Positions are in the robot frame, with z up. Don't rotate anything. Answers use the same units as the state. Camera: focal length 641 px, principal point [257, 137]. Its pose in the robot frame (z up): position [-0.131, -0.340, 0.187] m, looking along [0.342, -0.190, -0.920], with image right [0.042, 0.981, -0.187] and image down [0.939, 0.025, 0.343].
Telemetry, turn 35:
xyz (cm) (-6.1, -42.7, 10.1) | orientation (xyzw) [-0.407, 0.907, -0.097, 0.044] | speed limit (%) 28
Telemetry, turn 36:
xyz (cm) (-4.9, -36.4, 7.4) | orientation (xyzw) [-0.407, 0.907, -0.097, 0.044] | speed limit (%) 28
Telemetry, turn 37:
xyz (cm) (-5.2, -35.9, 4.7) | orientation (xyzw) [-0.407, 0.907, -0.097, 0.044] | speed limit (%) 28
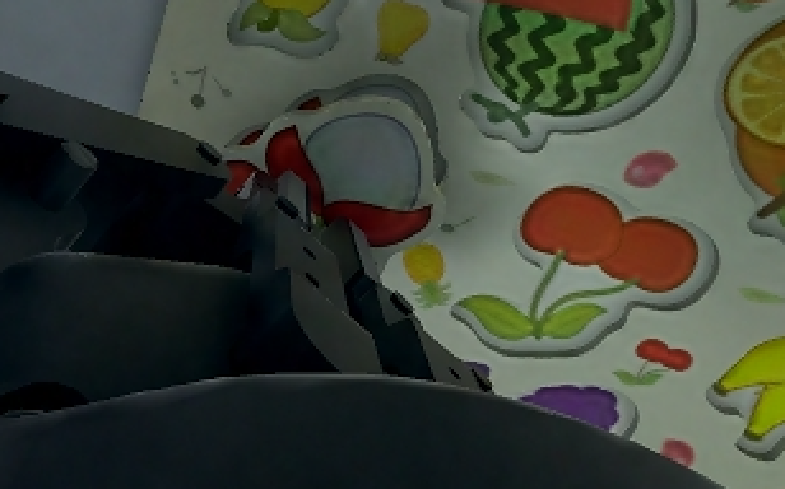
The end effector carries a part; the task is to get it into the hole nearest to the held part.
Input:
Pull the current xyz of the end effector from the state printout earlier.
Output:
(-5.2, -35.9, 4.7)
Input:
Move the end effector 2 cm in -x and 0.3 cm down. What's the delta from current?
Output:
(-2.0, 0.0, -0.3)
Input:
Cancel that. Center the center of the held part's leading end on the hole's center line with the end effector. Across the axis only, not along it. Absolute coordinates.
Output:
(-4.9, -35.7, 4.7)
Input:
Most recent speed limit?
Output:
28%
